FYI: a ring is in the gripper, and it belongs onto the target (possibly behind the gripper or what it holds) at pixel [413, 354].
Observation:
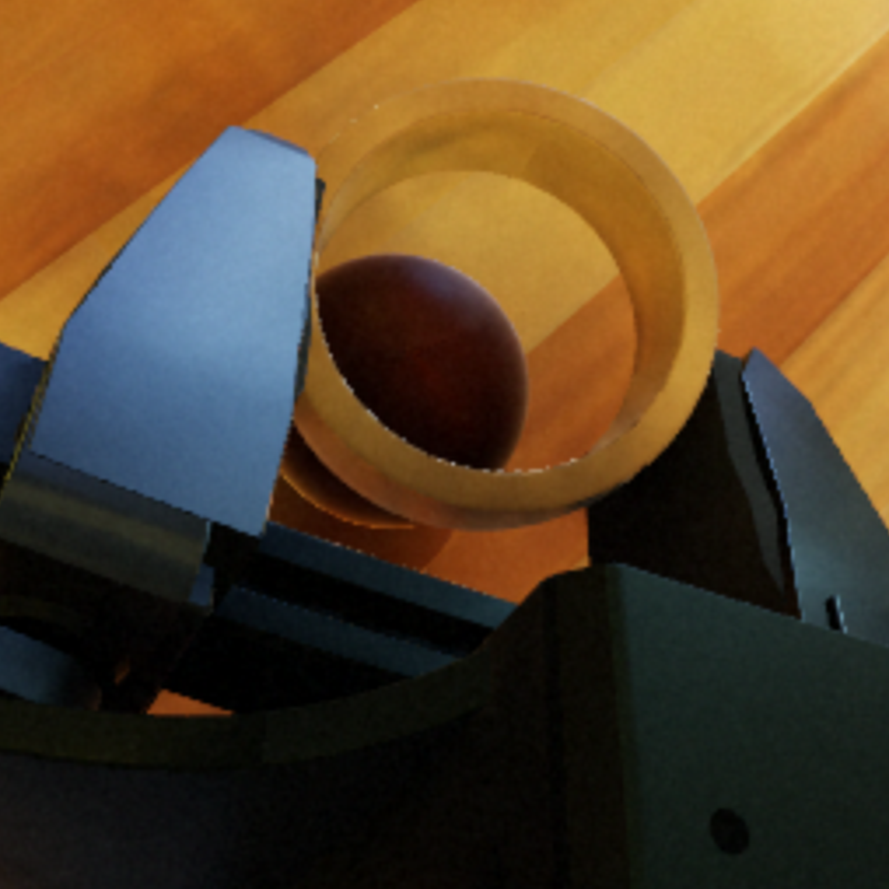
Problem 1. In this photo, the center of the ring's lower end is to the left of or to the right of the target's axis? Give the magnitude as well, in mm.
right, 5.6 mm
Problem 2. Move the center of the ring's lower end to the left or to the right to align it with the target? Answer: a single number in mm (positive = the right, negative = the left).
-5.6
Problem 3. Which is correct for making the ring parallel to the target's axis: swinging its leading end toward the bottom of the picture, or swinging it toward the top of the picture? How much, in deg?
down, 1°
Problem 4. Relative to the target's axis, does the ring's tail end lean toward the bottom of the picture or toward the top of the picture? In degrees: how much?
down, 1°
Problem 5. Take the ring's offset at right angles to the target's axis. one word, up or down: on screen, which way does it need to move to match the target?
down
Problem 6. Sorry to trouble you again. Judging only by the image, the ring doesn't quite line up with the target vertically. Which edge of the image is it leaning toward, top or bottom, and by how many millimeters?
Top, 2.2 mm
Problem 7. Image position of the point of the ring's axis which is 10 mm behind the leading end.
[493, 300]
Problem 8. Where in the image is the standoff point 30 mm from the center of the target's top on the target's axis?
[469, 259]
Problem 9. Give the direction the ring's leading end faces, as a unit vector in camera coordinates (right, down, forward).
[-0.17, 0.36, 0.92]
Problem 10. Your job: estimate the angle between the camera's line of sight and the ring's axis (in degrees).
18°
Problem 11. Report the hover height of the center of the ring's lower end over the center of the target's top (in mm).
3.0 mm
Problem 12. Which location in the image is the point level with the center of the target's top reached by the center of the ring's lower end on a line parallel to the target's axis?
[467, 335]
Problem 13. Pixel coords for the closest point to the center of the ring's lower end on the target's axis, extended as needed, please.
[417, 346]
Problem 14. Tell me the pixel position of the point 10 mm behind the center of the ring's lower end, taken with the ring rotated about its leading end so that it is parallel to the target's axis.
[494, 298]
